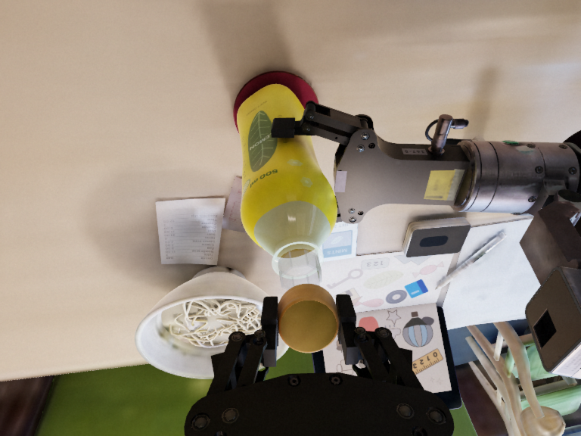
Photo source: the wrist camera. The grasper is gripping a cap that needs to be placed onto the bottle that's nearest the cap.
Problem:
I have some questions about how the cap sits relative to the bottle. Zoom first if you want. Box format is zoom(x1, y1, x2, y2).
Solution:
zoom(230, 250, 360, 380)
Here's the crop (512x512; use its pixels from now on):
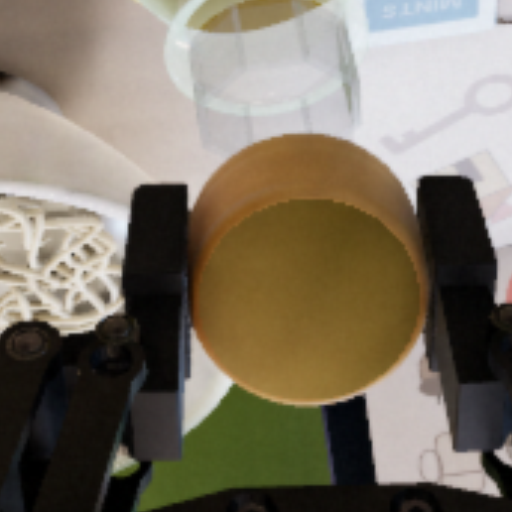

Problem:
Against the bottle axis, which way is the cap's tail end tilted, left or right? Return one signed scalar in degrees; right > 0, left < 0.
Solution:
-2

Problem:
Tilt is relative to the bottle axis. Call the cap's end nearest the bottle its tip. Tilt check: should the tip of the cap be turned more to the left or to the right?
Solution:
left
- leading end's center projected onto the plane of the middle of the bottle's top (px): (280, 117)

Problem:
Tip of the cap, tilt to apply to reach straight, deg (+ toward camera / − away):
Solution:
29°

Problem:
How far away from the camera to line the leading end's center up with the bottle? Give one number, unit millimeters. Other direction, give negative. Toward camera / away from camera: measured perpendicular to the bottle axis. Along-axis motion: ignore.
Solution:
0
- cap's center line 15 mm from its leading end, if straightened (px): (320, 339)
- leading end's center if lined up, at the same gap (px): (302, 238)
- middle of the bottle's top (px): (280, 115)
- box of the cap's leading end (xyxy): [187, 131, 417, 344]
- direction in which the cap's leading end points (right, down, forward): [-0.01, -0.21, 0.98]
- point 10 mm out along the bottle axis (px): (290, 170)
